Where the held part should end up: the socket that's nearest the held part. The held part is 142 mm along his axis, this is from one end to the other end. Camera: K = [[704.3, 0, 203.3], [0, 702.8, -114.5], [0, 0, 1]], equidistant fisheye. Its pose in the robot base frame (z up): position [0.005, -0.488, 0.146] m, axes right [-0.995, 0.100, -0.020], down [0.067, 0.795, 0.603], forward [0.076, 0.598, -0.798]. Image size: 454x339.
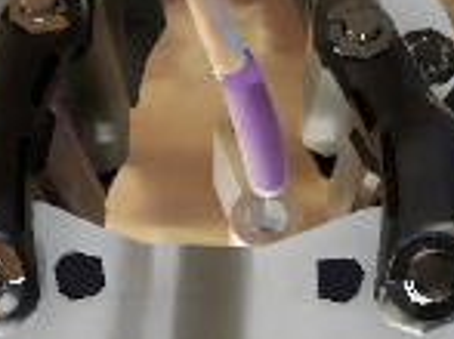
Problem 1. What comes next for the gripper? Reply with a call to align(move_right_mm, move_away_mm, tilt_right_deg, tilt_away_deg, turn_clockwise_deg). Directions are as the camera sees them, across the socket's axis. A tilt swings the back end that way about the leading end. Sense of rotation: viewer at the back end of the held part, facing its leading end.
align(0.9, -2.5, 8, 3, 0)

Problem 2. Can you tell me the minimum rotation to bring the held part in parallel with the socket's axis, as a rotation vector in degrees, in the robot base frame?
[1, 0, -8]

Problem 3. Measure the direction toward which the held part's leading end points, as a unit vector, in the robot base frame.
[-0.06, 1.00, -0.03]
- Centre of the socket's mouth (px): (266, 217)
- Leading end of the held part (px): (268, 180)
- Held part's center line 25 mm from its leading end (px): (260, 141)
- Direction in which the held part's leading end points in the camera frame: [0.16, 0.77, 0.61]
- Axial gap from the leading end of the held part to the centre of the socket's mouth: 21.5 mm
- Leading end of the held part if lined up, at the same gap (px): (270, 187)
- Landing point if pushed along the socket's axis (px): (264, 210)
